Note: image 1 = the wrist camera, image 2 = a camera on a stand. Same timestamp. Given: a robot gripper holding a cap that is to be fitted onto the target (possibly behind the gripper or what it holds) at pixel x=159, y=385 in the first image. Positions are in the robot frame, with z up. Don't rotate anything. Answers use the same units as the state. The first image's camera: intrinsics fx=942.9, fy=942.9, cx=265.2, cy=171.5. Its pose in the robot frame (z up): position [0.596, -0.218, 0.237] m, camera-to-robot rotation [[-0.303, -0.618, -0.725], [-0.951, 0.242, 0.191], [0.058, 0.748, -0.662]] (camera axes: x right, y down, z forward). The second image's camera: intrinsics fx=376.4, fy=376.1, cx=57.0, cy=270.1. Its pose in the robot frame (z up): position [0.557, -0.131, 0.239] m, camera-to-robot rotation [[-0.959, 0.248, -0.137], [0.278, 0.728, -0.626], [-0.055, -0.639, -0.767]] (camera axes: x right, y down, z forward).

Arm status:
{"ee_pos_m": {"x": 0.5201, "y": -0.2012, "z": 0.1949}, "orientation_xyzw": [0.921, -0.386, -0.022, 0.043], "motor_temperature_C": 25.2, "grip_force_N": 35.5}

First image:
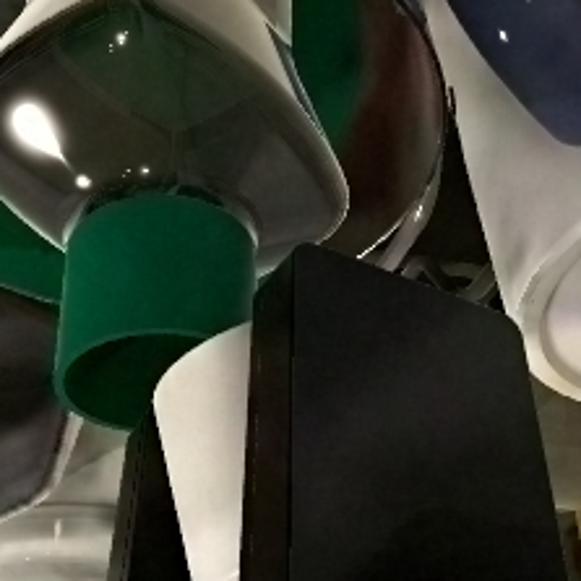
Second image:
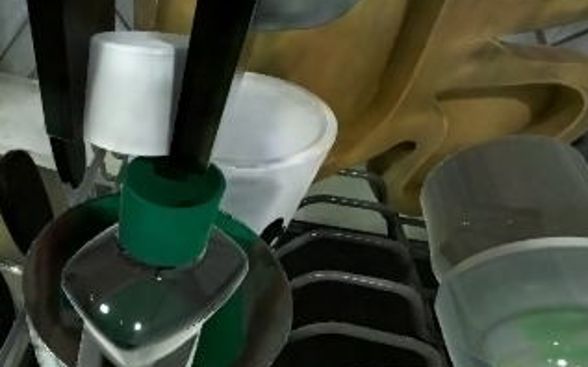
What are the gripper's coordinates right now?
{"x": 0.5201, "y": -0.2012, "z": 0.1949}
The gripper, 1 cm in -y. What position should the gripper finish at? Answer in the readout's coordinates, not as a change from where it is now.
{"x": 0.5201, "y": -0.2112, "z": 0.1949}
